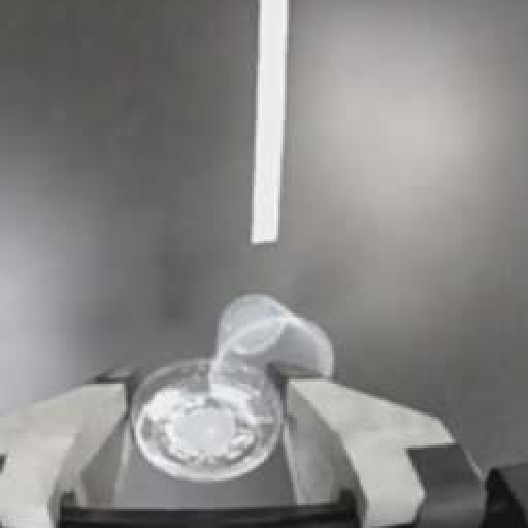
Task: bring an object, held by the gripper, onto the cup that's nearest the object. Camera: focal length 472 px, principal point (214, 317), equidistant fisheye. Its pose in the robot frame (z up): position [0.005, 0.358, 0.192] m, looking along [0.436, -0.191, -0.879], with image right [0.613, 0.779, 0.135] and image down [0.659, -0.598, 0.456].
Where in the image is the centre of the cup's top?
(273, 374)
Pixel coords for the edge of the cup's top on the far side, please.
(285, 420)
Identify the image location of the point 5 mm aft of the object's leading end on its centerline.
(207, 430)
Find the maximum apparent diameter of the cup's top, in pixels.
128 px
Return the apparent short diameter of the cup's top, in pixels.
102 px
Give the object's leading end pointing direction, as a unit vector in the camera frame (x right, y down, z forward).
[-0.02, -0.51, 0.86]
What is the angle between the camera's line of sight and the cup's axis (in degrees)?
37°
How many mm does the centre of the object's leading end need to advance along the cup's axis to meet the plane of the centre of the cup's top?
15 mm
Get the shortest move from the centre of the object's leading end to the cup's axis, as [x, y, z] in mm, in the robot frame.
[11.9, 22.0, 0.0]
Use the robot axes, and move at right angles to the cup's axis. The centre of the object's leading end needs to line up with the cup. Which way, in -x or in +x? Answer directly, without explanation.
+x
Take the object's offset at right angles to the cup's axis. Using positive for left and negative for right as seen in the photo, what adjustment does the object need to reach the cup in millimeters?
-25 mm
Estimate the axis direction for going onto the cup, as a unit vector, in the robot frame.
[0.00, 0.00, -1.00]
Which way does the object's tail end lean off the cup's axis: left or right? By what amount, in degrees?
left, 7°
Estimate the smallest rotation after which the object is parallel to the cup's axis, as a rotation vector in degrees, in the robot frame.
[-7, 2, 0]
